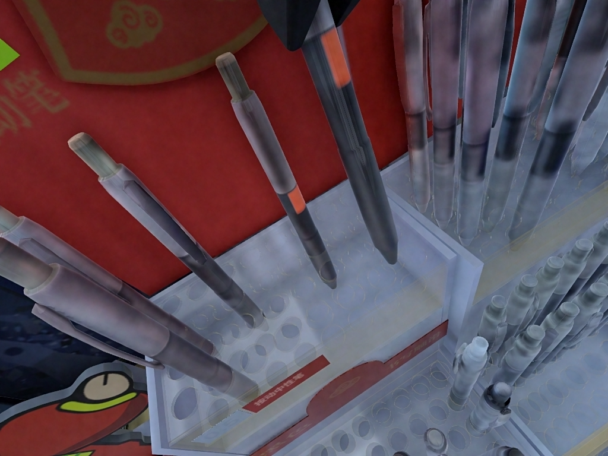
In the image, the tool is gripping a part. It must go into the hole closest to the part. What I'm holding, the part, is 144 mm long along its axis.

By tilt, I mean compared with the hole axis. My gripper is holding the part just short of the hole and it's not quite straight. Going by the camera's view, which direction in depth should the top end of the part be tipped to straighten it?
Toward the camera
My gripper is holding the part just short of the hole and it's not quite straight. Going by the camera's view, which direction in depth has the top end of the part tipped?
Away from the camera
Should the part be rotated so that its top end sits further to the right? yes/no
yes
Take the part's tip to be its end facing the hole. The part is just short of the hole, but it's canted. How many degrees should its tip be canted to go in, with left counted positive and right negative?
+7.0°
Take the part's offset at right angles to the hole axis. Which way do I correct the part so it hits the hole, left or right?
left
